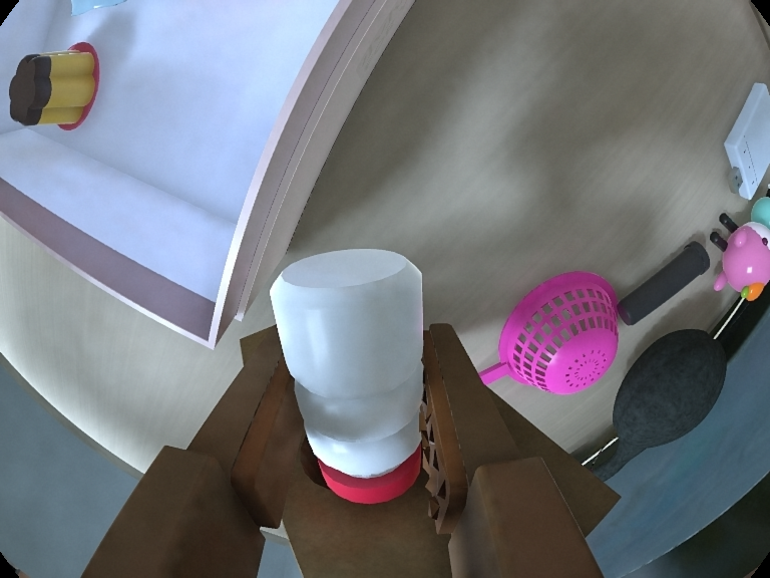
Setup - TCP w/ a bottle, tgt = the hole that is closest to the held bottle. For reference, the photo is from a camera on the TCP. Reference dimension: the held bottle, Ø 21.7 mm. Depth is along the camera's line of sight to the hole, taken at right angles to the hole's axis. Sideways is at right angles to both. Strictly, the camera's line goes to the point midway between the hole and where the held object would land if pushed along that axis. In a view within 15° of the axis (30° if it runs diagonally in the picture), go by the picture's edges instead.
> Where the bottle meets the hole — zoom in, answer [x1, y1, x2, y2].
[170, 118, 630, 578]
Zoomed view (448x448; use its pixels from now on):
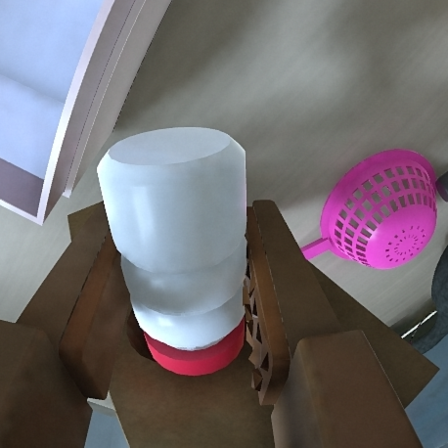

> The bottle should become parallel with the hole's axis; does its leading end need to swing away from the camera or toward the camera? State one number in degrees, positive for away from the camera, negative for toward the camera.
4

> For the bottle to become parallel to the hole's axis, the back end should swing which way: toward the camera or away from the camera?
toward

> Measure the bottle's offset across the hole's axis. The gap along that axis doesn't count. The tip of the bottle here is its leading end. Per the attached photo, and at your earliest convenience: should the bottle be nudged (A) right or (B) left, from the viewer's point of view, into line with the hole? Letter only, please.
B

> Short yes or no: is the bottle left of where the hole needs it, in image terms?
No

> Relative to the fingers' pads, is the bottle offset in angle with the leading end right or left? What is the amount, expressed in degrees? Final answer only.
right, 4 degrees

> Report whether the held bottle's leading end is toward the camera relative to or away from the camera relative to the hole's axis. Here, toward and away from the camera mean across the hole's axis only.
toward

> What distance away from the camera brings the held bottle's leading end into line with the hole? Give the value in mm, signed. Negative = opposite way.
10

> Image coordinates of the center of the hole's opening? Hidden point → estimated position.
(172, 320)

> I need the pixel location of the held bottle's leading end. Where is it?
(196, 338)

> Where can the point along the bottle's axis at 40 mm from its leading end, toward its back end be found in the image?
(171, 168)

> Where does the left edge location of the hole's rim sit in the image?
(127, 337)

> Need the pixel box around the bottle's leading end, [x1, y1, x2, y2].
[149, 305, 244, 378]

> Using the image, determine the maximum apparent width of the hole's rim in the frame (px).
97 px

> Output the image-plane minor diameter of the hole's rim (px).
77 px

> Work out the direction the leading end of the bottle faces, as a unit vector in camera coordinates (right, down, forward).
[0.07, 0.93, 0.36]

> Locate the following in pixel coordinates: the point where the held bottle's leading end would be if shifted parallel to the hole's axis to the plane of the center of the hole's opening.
(199, 347)

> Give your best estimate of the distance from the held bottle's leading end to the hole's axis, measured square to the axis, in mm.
11 mm
